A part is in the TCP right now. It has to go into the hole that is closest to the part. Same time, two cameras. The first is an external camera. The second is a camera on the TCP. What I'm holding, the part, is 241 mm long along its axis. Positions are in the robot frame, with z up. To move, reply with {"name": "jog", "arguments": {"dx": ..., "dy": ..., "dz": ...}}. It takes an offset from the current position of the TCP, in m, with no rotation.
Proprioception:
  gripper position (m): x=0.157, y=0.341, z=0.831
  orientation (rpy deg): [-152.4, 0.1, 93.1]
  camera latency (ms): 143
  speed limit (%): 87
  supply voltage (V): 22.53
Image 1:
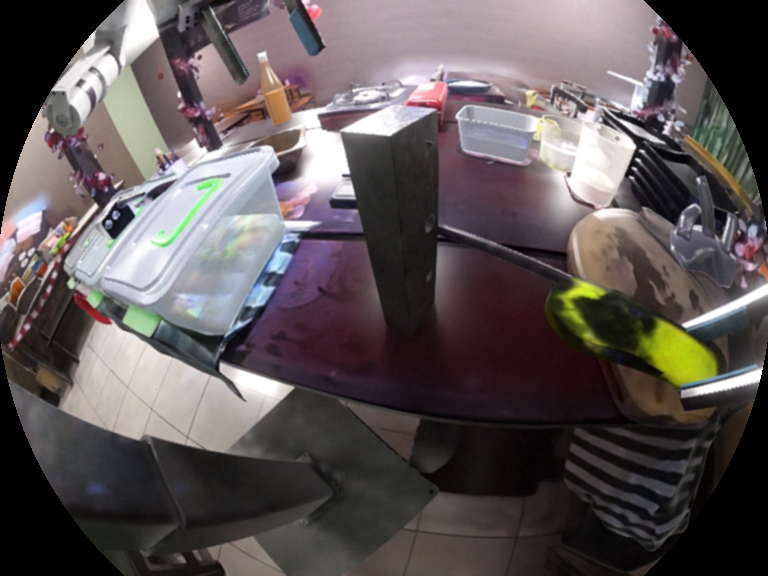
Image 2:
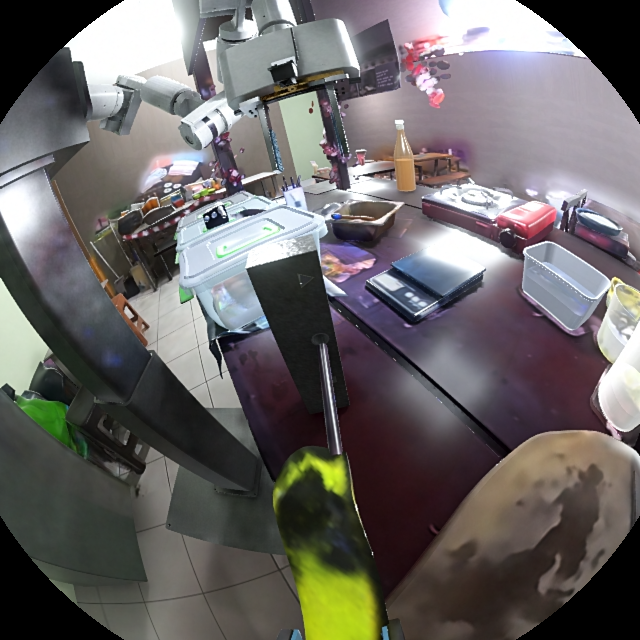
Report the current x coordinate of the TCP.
0.157 m
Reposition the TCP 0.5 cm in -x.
{"name": "jog", "arguments": {"dx": -0.005, "dy": 0.000, "dz": 0.000}}
